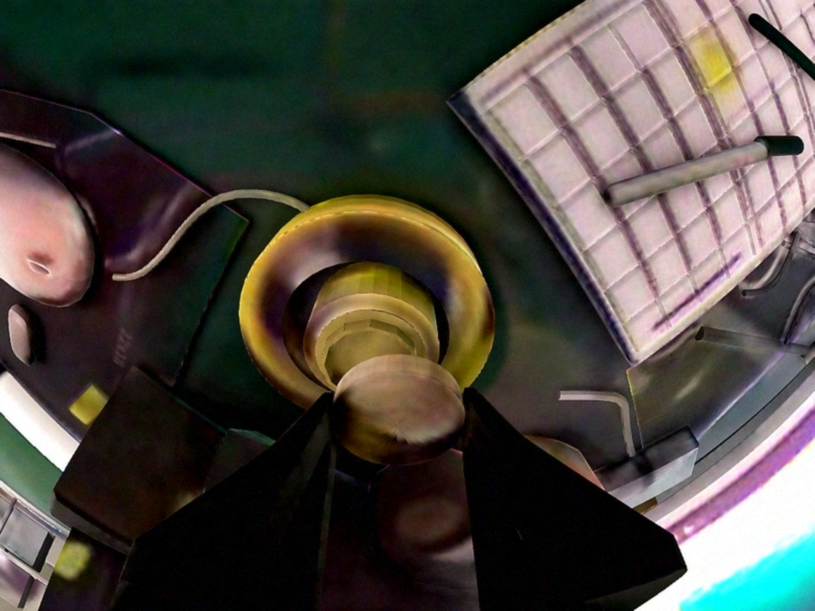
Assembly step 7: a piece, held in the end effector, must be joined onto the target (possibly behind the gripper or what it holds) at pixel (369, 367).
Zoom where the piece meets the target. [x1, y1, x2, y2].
[300, 270, 530, 500]
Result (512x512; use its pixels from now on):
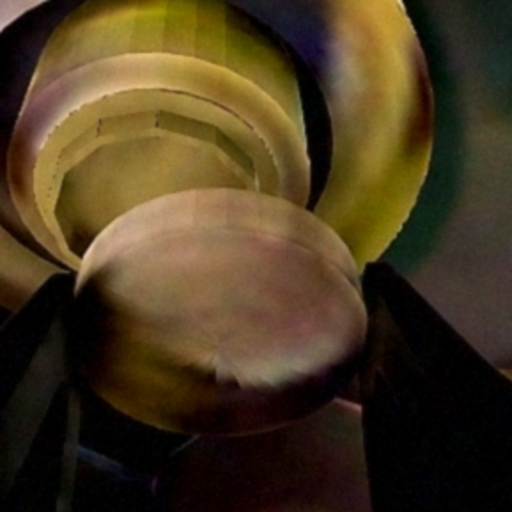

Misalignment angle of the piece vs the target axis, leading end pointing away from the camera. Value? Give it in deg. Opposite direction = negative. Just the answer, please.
+2.9

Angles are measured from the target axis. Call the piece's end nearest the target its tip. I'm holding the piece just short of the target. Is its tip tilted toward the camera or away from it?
Away from the camera.

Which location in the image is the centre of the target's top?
(154, 218)

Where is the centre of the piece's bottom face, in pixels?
(218, 303)

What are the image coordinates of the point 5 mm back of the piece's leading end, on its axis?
(218, 328)

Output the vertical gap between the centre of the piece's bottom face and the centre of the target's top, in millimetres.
18 mm

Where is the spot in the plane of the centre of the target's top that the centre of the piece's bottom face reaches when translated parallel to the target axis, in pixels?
(218, 221)
